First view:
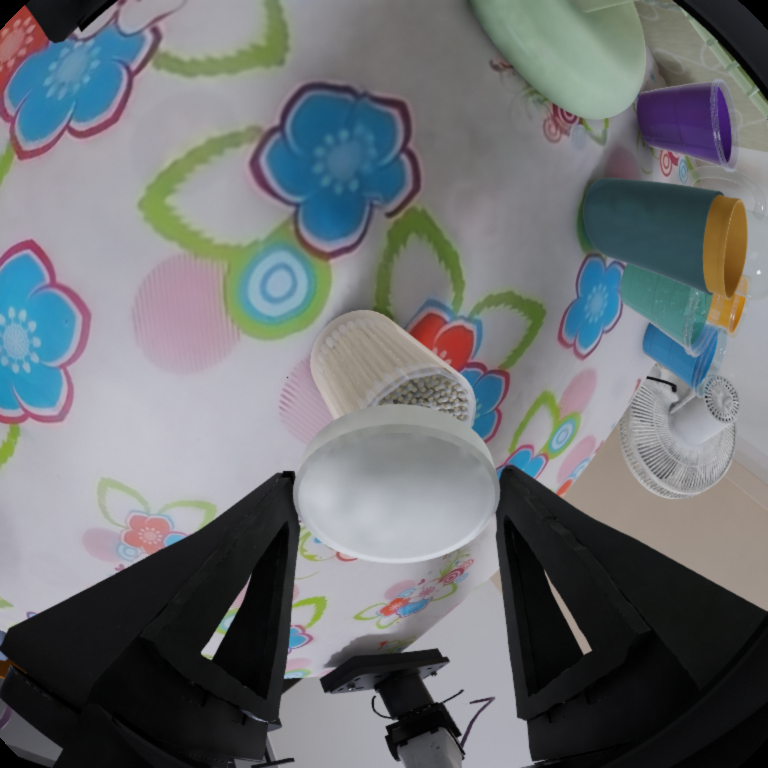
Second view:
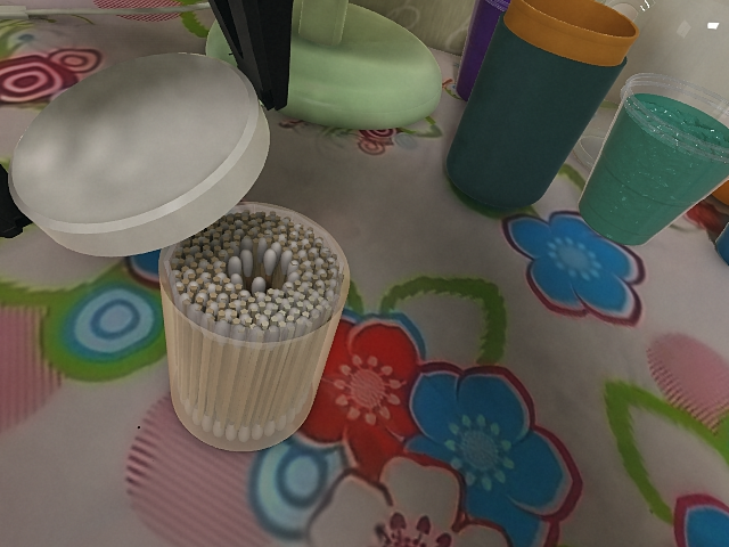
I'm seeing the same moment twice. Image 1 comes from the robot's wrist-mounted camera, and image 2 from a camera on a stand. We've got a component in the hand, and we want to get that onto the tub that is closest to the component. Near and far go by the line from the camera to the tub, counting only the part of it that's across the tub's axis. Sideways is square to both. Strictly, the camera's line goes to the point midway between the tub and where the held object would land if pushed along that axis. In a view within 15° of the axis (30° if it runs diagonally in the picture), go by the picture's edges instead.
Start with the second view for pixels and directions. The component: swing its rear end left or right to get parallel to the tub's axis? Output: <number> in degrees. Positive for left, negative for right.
-22
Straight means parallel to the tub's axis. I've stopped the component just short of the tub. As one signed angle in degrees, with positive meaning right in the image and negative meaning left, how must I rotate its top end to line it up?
22°
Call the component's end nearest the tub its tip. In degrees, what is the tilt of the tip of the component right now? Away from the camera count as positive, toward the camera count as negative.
+8°
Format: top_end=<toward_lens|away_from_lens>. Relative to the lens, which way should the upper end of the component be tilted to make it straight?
top_end=away_from_lens
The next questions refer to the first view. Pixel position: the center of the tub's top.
(419, 430)
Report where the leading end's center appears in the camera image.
(397, 486)
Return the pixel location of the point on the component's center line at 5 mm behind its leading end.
(397, 499)
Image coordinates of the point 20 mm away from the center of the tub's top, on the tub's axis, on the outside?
(446, 462)
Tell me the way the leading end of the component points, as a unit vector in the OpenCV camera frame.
[0.01, -0.49, 0.87]
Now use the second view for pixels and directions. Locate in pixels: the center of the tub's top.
(258, 262)
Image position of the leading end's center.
(152, 158)
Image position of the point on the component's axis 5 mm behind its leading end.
(141, 142)
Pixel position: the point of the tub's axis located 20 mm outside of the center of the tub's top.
(263, 209)
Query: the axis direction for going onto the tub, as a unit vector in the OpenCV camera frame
[-0.22, 0.67, 0.71]
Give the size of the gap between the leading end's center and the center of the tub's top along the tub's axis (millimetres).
32 mm
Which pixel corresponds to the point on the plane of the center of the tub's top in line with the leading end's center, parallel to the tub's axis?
(161, 255)
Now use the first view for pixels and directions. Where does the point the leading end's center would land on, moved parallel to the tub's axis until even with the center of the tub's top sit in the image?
(358, 425)
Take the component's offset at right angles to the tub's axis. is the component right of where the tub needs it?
no
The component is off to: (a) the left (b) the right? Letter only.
a
